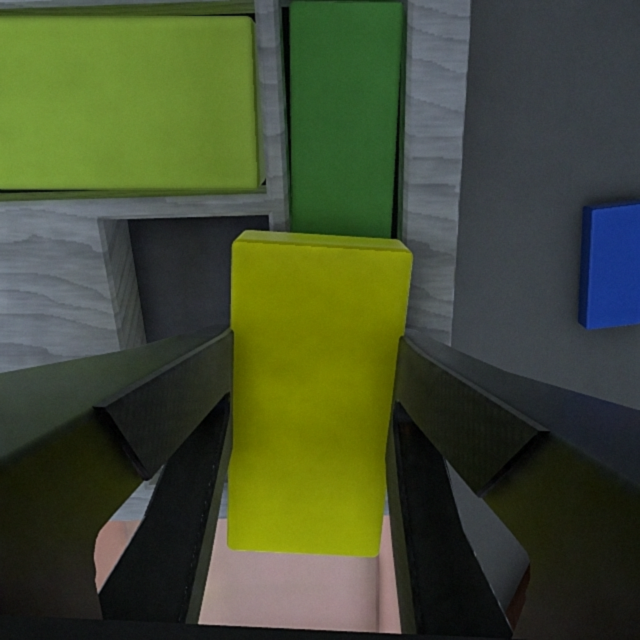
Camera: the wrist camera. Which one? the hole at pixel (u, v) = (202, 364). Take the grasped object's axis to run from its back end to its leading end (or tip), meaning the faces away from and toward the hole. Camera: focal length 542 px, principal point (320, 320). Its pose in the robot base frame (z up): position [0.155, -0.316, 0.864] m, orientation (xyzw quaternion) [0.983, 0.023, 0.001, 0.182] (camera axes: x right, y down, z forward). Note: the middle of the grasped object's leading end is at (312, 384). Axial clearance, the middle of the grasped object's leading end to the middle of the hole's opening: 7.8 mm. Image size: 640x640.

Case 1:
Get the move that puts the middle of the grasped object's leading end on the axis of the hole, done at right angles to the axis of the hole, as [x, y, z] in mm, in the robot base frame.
[-23.1, -0.7, 0.0]
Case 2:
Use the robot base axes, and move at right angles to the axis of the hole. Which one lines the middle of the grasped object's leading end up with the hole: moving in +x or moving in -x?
-x
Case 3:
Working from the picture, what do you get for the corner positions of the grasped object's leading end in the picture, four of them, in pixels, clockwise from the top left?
(241, 228), (402, 238), (372, 516), (235, 509)
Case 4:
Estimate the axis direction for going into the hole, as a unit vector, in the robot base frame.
[0.00, 0.00, -1.00]
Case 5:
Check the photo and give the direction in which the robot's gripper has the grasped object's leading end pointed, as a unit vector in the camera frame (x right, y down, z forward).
[0.00, -0.29, 0.96]
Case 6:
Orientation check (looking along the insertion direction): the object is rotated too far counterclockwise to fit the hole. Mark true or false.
False
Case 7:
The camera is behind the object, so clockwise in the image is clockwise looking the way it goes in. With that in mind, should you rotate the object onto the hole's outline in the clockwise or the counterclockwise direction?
Rotate it in the counterclockwise direction.
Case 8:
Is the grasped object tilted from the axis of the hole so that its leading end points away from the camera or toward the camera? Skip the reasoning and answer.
away
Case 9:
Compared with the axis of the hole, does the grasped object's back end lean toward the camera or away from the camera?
toward
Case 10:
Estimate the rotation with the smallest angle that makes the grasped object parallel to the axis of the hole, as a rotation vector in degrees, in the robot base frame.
[4, 0, 0]
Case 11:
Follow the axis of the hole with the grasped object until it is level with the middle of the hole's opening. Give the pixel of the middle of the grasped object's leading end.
(313, 366)
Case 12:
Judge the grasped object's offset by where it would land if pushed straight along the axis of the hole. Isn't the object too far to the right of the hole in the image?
Yes
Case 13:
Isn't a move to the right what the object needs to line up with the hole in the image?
No
